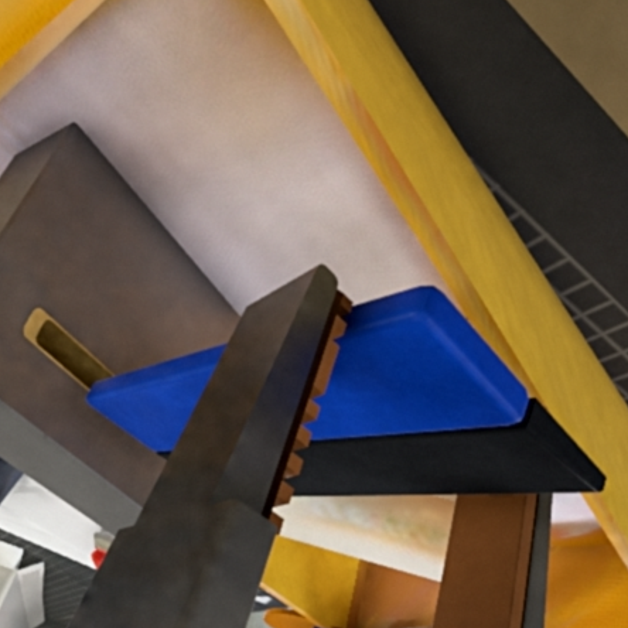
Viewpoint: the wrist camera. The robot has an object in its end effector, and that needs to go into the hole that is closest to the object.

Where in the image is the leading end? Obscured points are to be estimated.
[164, 447]

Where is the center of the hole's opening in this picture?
[114, 394]

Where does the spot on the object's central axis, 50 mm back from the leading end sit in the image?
[299, 434]

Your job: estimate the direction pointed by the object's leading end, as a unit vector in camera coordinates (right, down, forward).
[-0.62, 0.04, 0.78]

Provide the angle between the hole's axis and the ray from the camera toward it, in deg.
42°

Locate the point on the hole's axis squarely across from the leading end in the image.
[144, 388]

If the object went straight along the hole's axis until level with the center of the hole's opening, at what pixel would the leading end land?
[134, 451]

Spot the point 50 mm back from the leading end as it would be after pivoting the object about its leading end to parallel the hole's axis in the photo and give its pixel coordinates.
[338, 427]

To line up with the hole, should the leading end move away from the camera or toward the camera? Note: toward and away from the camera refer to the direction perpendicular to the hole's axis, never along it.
toward

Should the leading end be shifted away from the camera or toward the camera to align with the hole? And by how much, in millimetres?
toward, 3 mm

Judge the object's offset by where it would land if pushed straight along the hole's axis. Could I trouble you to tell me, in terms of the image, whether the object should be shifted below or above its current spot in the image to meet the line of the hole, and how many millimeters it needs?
Above, 15 mm

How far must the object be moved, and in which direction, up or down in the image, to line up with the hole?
15 mm up

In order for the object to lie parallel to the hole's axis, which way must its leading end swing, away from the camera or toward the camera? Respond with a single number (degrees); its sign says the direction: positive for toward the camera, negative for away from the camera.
14
